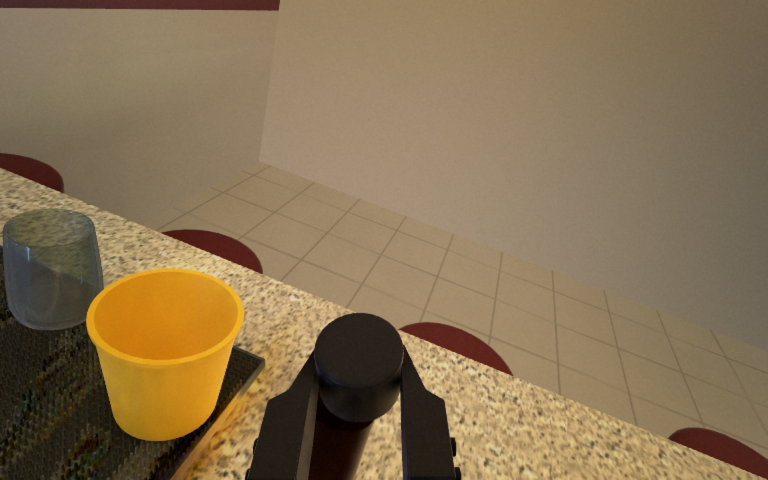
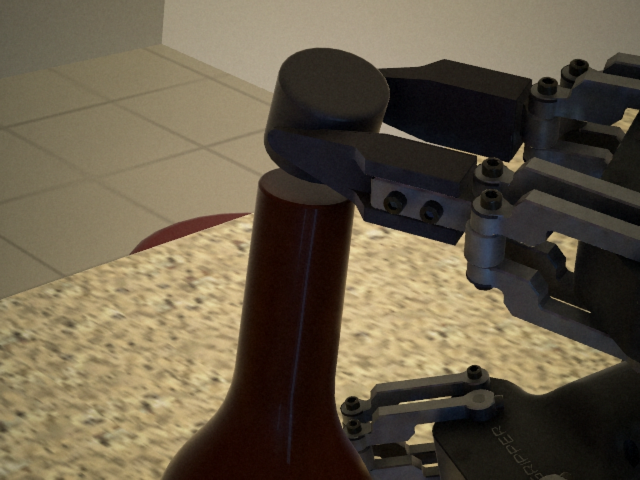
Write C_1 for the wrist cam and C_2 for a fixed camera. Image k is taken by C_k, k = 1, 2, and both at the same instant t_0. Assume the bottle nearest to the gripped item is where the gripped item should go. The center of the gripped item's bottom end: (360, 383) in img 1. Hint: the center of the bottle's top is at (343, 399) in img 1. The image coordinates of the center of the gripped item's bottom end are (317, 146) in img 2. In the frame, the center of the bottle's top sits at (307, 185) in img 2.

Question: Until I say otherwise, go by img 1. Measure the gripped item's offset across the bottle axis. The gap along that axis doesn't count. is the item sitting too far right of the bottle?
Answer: yes
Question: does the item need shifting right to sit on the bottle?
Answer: no
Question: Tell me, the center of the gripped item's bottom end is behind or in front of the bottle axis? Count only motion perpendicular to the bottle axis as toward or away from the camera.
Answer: Behind
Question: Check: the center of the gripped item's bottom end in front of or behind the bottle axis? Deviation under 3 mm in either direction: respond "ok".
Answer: ok
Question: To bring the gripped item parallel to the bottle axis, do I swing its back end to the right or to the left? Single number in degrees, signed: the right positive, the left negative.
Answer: 10.7
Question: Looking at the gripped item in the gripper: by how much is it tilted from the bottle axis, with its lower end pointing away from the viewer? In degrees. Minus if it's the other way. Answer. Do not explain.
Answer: 15.2
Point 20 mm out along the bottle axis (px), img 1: (355, 363)
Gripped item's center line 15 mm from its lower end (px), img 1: (359, 361)
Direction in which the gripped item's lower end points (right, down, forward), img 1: [-0.02, 0.73, 0.68]
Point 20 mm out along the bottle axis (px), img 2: (315, 119)
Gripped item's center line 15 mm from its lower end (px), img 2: (328, 106)
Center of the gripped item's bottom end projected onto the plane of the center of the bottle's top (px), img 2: (313, 180)
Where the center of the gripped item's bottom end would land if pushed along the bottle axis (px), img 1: (353, 401)
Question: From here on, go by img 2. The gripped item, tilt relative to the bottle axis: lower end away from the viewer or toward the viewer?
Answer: Away
